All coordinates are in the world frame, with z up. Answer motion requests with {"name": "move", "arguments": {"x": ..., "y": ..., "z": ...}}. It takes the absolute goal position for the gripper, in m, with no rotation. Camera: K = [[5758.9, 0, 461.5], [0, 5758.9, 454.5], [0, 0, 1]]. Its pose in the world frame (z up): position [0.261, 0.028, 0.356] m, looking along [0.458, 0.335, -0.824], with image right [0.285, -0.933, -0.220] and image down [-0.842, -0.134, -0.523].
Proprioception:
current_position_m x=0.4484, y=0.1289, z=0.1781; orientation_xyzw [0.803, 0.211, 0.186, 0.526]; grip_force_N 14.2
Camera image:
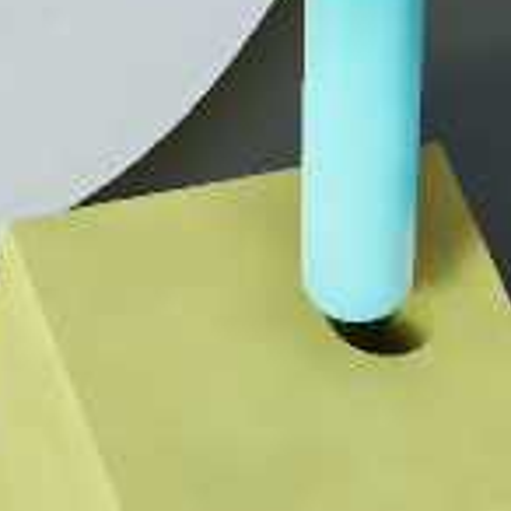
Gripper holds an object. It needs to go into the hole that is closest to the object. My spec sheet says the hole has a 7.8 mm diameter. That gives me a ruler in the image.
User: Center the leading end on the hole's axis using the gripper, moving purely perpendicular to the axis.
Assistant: {"name": "move", "arguments": {"x": 0.4499, "y": 0.1272, "z": 0.1772}}
